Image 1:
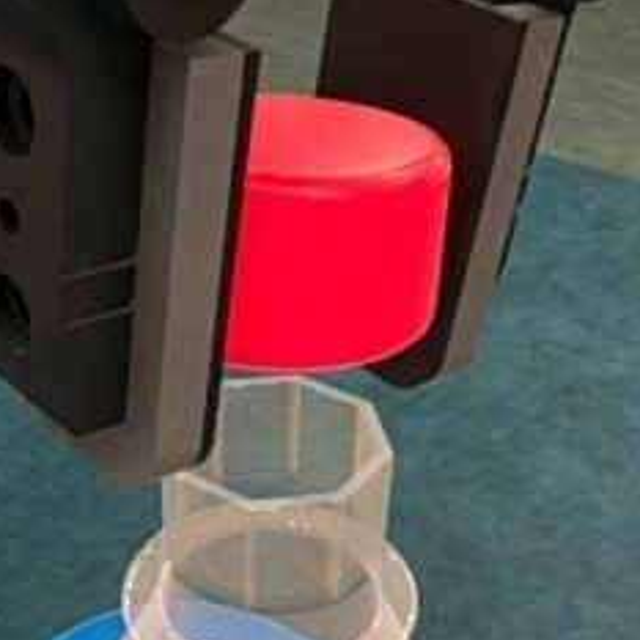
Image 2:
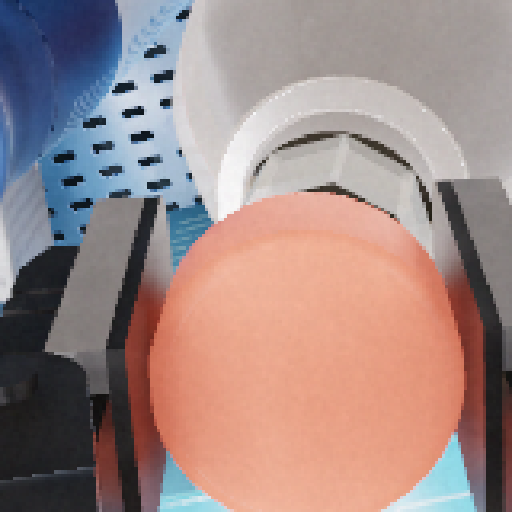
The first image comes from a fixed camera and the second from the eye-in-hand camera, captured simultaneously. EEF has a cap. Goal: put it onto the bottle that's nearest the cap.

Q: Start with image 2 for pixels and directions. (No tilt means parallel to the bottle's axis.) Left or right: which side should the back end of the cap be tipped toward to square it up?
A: Left
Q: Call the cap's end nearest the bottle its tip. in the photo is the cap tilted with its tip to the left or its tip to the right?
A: left
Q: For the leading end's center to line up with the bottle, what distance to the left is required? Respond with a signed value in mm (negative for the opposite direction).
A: 0
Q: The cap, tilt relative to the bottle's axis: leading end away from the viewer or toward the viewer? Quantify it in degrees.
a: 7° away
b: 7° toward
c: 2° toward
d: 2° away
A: a
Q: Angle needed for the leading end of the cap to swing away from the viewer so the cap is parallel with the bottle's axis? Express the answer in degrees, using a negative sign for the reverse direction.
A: -7
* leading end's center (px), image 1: [275, 311]
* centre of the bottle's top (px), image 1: [274, 437]
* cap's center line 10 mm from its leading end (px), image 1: [281, 206]
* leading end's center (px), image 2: [307, 325]
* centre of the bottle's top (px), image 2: [323, 271]
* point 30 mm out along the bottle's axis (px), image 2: [289, 401]
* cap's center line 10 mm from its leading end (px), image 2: [307, 362]
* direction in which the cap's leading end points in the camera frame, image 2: [-0.01, -0.24, 0.97]
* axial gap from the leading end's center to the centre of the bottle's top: 14 mm
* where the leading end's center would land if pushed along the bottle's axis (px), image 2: [322, 269]
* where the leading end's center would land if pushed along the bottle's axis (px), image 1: [272, 437]
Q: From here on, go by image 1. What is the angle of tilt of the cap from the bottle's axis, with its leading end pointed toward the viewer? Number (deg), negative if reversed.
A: 8
